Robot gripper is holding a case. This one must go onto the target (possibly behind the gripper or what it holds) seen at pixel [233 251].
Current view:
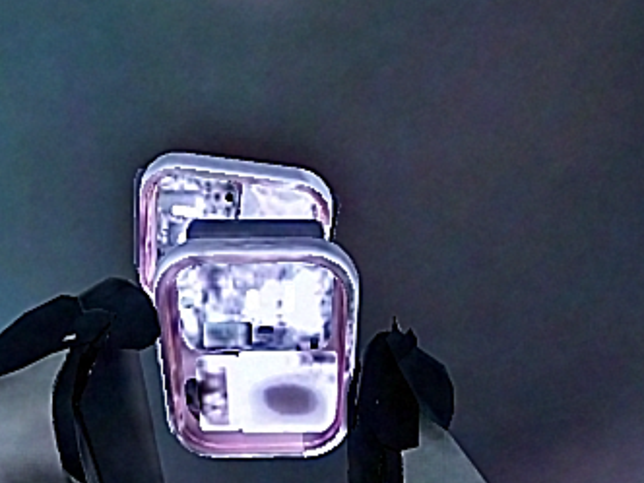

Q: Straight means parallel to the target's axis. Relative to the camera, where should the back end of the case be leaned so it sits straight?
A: Away from the camera
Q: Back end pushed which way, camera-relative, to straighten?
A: Away from the camera.
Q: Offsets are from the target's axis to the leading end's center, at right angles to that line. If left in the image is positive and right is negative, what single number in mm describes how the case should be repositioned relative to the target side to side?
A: +7.2 mm
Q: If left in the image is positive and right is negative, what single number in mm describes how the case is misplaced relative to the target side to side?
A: -7.2 mm
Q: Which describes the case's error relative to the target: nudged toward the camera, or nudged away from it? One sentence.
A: It's nudged away from the camera.
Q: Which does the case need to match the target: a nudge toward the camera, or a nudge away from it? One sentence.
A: It needs a nudge toward the camera.
